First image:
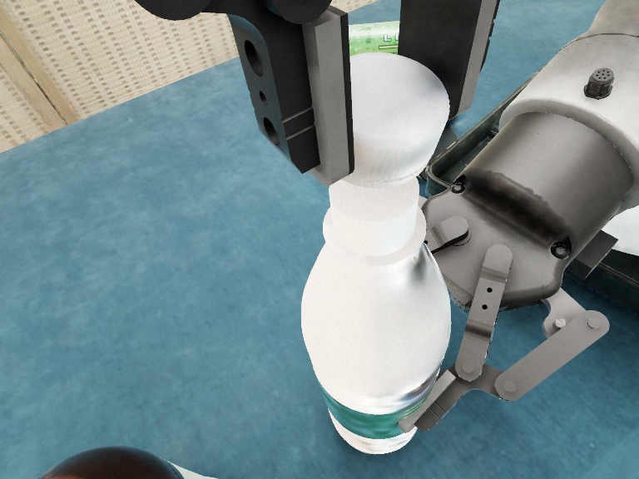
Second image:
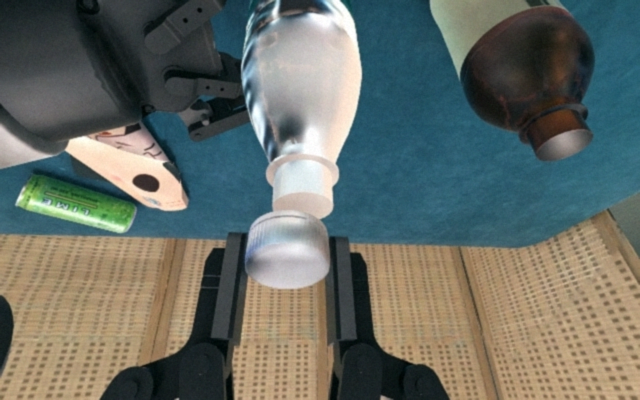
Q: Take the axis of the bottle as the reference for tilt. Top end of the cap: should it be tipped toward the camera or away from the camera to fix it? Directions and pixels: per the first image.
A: away
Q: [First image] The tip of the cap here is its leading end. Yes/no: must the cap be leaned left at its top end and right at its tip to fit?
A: yes
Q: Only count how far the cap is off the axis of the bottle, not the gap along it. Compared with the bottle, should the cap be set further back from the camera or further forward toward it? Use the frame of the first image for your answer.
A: Further forward
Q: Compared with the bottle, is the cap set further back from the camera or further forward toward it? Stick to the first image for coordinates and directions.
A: Further back
